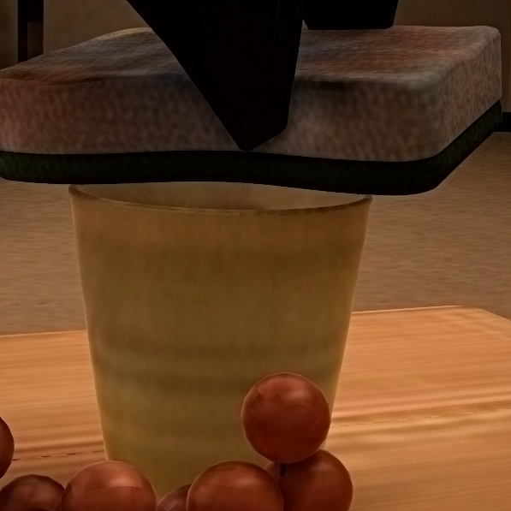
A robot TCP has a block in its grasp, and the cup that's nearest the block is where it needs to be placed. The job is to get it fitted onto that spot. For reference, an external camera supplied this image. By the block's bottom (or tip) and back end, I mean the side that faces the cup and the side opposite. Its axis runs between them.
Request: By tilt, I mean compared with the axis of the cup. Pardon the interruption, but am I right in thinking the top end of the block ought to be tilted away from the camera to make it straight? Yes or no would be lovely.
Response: Yes
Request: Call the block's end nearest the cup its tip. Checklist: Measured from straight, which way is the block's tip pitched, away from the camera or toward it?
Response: The tip is pitched 7.8° away from the camera.
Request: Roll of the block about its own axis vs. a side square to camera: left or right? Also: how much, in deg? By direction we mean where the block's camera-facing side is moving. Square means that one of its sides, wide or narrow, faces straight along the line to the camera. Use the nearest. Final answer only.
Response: left, 26.5 deg
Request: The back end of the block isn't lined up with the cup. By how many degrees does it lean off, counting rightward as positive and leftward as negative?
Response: -6.8°
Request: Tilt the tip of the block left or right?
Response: Left
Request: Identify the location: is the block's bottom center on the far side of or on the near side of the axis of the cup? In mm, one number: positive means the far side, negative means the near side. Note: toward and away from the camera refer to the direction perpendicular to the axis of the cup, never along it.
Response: -7.5
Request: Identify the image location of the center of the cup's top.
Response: [221, 187]
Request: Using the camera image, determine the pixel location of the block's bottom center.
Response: [250, 151]
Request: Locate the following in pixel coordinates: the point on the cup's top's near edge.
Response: [218, 210]
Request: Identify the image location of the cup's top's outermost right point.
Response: [373, 192]
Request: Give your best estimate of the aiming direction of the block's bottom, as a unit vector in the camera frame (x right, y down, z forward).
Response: [0.08, 0.95, 0.31]
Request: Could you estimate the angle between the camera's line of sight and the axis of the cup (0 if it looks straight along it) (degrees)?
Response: 82.3 deg
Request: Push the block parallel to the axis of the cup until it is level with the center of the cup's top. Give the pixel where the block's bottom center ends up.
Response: [248, 192]
